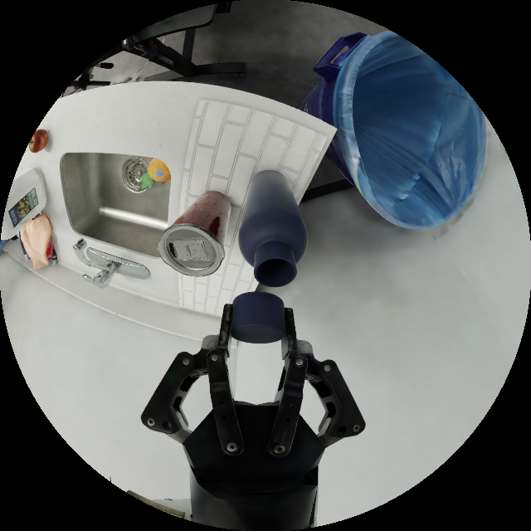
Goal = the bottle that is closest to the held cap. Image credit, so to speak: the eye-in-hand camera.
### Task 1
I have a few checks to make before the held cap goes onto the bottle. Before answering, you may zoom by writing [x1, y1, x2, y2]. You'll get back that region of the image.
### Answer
[210, 220, 330, 340]
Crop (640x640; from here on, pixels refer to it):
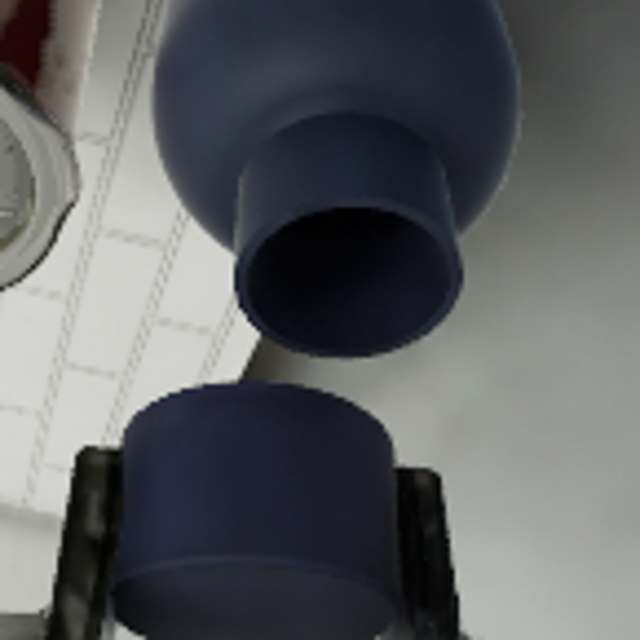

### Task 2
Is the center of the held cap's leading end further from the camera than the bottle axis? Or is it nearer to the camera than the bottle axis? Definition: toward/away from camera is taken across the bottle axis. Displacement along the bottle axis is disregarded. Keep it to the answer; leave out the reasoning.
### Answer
further

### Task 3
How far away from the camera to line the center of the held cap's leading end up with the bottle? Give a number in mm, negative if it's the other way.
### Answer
-14.9
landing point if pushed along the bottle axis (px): (259, 348)
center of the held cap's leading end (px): (257, 451)
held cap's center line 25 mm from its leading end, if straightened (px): (254, 596)
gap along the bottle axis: 21.2 mm
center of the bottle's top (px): (348, 284)
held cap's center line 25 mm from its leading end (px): (252, 602)
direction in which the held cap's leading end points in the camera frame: [0.01, -0.75, 0.66]
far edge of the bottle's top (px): (346, 360)

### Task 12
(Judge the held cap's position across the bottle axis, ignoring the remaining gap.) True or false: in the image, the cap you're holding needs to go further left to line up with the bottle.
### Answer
False

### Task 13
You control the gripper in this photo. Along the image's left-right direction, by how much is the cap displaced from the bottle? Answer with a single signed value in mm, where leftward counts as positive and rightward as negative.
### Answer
+14.7 mm

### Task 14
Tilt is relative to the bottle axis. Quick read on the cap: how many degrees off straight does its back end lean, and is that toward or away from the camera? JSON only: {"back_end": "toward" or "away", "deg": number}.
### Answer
{"back_end": "away", "deg": 6}
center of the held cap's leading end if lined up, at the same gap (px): (355, 390)
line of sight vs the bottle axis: 46 degrees
